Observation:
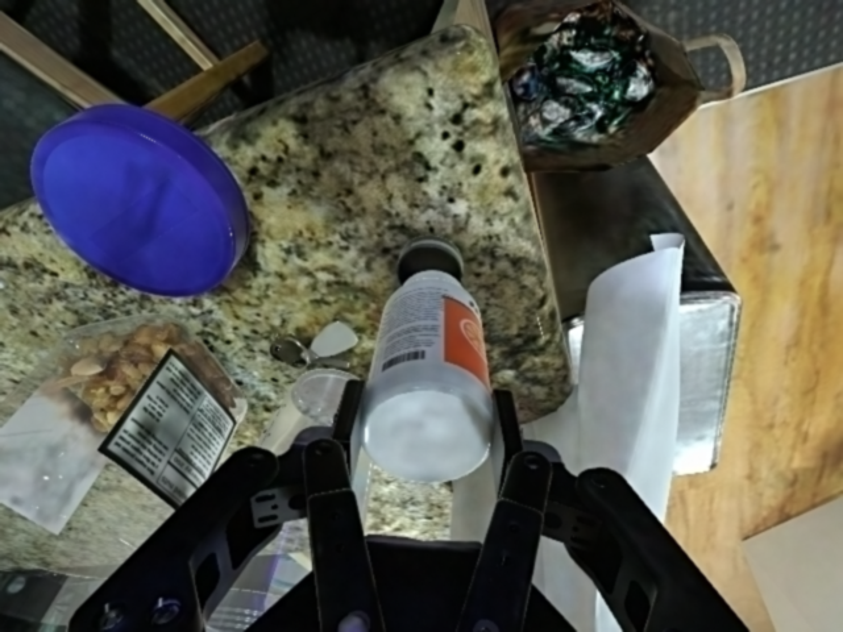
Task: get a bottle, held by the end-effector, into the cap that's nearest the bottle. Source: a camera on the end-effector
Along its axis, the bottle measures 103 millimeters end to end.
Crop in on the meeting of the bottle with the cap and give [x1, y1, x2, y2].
[190, 130, 570, 510]
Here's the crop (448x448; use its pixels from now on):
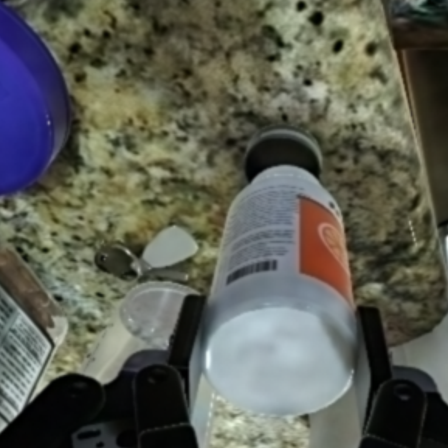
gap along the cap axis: 28.5 mm
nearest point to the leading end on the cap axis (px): (276, 206)
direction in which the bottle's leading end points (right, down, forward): [0.04, -0.51, 0.86]
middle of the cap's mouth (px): (281, 170)
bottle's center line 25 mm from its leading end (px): (284, 229)
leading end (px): (285, 201)
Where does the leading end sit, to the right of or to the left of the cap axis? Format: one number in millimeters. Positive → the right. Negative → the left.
3.8
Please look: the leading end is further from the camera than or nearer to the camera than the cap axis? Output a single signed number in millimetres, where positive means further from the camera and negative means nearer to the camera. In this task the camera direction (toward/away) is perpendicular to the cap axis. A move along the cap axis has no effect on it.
-3.9
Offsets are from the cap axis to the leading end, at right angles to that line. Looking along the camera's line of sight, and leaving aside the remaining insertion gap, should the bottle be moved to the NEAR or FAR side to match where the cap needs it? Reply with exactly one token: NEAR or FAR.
FAR
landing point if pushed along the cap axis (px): (290, 165)
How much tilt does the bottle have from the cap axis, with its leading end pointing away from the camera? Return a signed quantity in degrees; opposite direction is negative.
10
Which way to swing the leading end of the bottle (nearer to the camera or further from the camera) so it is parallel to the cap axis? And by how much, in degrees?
nearer, 10°
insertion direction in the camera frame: [0.10, -0.65, 0.75]
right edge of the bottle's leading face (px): (324, 205)
